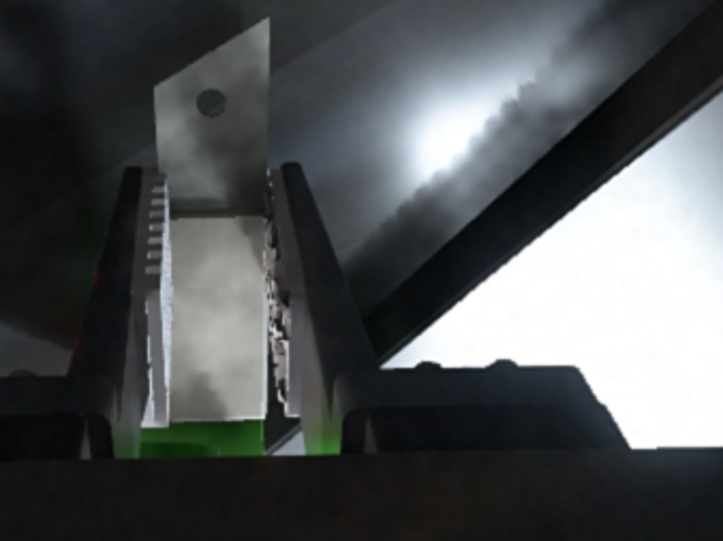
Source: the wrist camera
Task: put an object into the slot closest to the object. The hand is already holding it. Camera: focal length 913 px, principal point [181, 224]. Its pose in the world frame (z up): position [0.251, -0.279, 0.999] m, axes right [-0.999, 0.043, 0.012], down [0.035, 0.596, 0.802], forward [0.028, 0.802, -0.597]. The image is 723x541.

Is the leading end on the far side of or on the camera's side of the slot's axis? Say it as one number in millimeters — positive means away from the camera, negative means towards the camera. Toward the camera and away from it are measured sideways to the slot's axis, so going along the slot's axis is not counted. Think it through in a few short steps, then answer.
Leading end at [215, 421], slot at [166, 455]
Gap along the axis ≈ 8.4 mm
Pushed straight in, it lands at [210, 437]
Its miss has a component of 28.8 px away from the camera
Scale that way ≈ 4.52 px/mm
Offset = 28.8 / 4.52 = 6.4 mm
So: +6.4
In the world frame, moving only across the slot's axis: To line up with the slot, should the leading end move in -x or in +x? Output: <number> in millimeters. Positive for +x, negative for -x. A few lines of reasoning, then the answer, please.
Move right ≈ -8.0 mm, along [-0.96, 0.13, 0.25]
Move away from the camera ≈ -6.4 mm, along [-0.25, 0.03, -0.97]
x: -8.0 × -0.96 + -6.4 × -0.25 = 9.3 mm
So: +9.3
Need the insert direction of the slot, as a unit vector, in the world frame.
[0.14, 0.99, 0.00]
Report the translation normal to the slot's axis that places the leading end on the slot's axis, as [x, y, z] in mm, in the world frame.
[9.2, -1.3, 4.2]
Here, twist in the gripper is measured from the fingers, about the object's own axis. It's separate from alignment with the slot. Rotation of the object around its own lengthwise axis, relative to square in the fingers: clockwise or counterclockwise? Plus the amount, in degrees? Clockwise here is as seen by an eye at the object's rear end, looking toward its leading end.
counterclockwise, 1°
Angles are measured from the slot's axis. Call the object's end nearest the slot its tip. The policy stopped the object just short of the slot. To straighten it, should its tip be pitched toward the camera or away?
Its tip should be pitched away from the camera.
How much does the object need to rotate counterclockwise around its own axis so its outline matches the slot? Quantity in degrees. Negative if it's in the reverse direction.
0
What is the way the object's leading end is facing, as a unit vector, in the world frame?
[0.03, 0.94, 0.34]
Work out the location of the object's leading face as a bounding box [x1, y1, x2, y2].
[169, 416, 261, 426]
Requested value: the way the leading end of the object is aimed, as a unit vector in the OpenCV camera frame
[0.01, 0.83, 0.55]
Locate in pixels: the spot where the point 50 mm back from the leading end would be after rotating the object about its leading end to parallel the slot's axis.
[255, 287]
